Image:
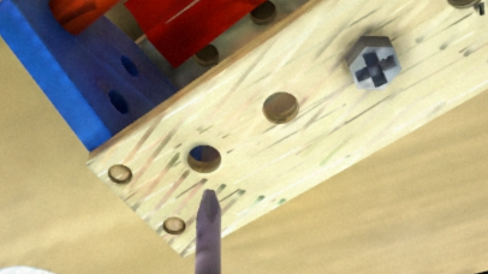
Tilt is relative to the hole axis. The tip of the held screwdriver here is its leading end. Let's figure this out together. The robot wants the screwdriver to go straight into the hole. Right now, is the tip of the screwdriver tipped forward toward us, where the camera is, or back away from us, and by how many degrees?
Forward toward us, 3 degrees.
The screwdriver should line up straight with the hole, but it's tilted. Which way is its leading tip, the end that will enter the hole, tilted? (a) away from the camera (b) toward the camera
b
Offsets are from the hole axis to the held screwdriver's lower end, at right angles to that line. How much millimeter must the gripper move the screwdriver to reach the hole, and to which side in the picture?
2.4 mm to the left
